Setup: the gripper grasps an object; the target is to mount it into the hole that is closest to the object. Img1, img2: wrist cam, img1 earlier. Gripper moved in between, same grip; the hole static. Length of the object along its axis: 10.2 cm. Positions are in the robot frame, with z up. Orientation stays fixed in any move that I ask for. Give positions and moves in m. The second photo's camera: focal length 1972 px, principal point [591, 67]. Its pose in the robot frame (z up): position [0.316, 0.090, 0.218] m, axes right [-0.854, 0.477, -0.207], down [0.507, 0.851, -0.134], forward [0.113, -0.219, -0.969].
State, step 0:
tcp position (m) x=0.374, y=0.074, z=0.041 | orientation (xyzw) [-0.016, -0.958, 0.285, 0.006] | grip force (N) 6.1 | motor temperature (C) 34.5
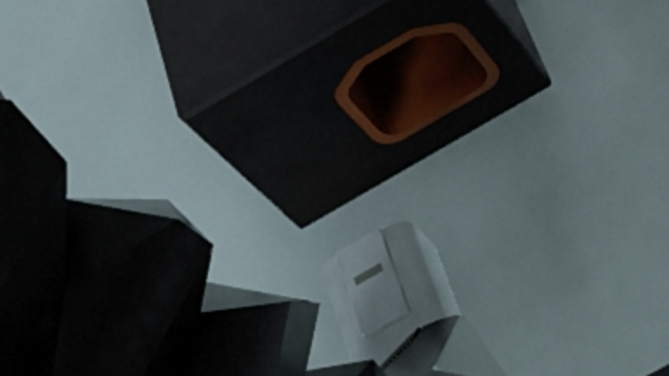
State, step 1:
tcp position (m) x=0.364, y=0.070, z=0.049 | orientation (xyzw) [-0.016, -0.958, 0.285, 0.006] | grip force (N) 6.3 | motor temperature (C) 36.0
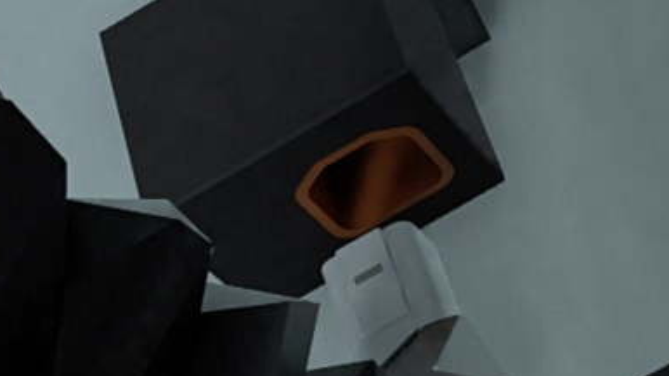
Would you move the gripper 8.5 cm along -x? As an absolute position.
x=0.279, y=0.070, z=0.049

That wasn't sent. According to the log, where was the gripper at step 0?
x=0.374, y=0.074, z=0.041

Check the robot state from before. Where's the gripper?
x=0.364, y=0.070, z=0.049
